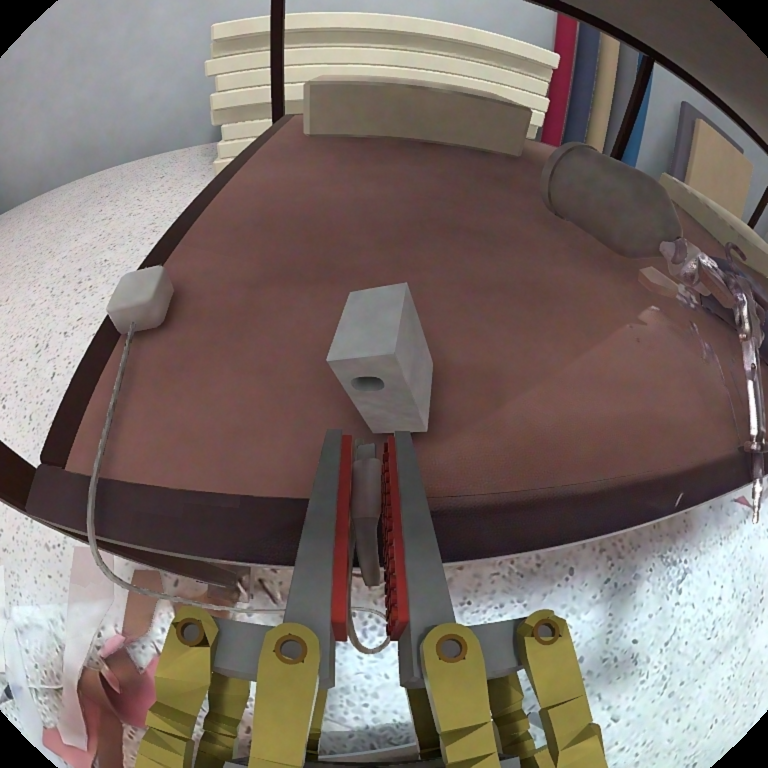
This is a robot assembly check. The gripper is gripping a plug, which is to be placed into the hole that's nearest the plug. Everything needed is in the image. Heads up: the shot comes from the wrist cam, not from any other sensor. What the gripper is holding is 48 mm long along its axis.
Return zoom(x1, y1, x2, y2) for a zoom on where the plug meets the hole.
zoom(240, 320, 510, 590)
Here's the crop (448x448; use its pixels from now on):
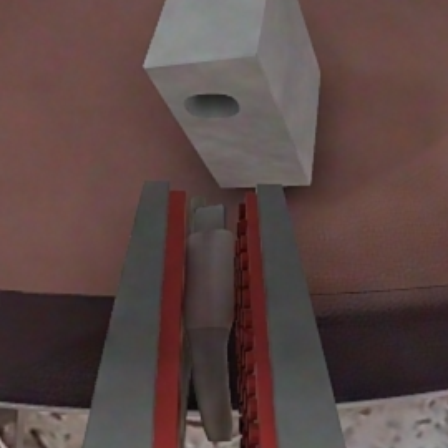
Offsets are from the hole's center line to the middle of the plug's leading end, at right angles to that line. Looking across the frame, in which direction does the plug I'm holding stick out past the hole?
To the right.
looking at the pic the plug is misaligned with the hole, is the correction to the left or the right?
to the left
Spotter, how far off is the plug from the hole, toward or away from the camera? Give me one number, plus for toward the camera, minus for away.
-3.1 mm
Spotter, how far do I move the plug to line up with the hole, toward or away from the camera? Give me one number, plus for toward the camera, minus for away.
+3.1 mm
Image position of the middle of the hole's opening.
[211, 106]
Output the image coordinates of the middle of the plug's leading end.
[210, 206]
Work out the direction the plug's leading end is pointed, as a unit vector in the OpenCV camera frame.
[-0.03, -0.80, 0.60]
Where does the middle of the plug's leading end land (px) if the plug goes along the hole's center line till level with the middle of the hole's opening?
[228, 117]
